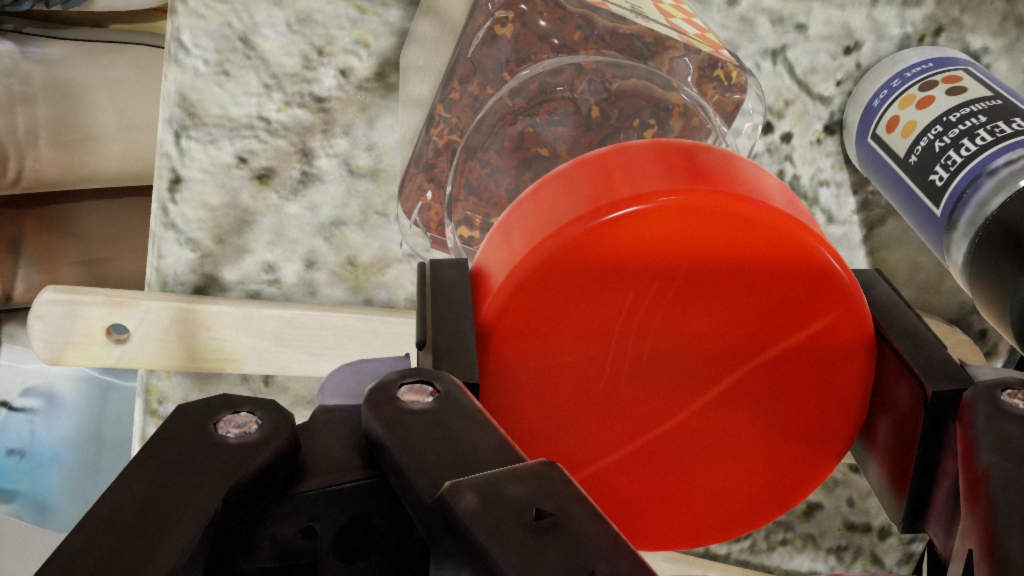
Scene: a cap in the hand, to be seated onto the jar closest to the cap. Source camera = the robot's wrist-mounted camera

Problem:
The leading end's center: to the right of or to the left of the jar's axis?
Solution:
right
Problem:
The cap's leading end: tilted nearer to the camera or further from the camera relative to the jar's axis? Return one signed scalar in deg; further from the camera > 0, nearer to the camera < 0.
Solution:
4
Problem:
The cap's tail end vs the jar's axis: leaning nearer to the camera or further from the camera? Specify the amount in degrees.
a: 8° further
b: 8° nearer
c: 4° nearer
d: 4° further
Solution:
c
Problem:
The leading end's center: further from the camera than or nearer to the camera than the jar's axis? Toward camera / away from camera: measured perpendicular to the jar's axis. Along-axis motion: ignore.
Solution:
further
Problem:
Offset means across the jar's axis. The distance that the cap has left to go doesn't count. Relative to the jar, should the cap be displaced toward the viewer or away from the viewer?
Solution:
Toward the viewer
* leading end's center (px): (647, 316)
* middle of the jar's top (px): (609, 252)
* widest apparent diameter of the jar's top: 313 px
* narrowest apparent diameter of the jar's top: 275 px
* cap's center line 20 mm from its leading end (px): (670, 383)
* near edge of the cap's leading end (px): (589, 148)
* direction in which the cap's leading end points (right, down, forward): [-0.05, -0.42, 0.91]
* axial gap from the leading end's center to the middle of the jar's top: 15.7 mm
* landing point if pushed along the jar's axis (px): (629, 268)
